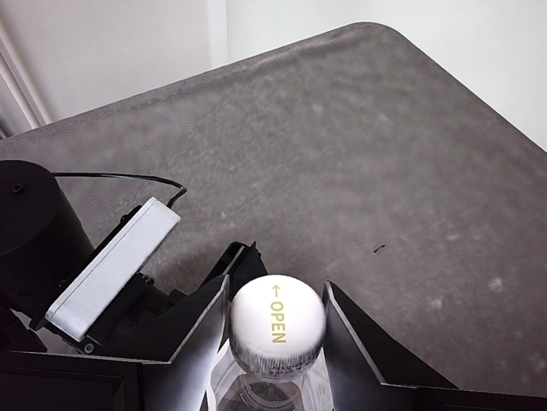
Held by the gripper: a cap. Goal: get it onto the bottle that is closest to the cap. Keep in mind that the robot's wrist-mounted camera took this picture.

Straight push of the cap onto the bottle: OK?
Not yet. Swing the cap's top 13.7° down in the image, pivoting on its lower end. Move the cap 1.8 mm right and 2.2 mm down in the image. Then slide it straight on.
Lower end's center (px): (275, 338)
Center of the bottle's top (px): (275, 367)
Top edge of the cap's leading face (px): (274, 299)
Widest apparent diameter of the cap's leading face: 92 px
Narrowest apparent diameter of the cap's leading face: 83 px
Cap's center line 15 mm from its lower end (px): (278, 312)
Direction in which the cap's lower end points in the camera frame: [-0.07, 0.74, 0.67]

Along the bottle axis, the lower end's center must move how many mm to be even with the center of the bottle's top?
Unclear when looking along the axis: about 18 to 36 mm. A look from the side would settle it.
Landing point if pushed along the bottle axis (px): (270, 361)
